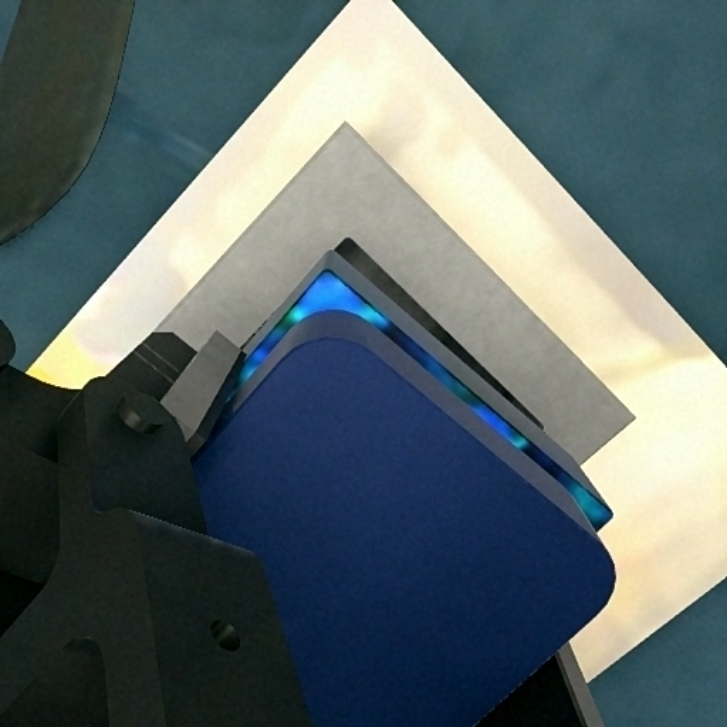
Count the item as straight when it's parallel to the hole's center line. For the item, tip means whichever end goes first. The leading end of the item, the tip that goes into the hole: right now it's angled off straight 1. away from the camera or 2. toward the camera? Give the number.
1

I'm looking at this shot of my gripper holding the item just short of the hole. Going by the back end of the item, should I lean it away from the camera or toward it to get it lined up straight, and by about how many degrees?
Away from the camera, 2°

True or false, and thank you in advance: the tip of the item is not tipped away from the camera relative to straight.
False

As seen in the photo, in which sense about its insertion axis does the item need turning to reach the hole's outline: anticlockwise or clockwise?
clockwise

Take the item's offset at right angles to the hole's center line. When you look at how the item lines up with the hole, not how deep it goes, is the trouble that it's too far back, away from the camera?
No

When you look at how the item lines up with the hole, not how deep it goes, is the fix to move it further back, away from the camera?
Yes

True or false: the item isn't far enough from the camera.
True
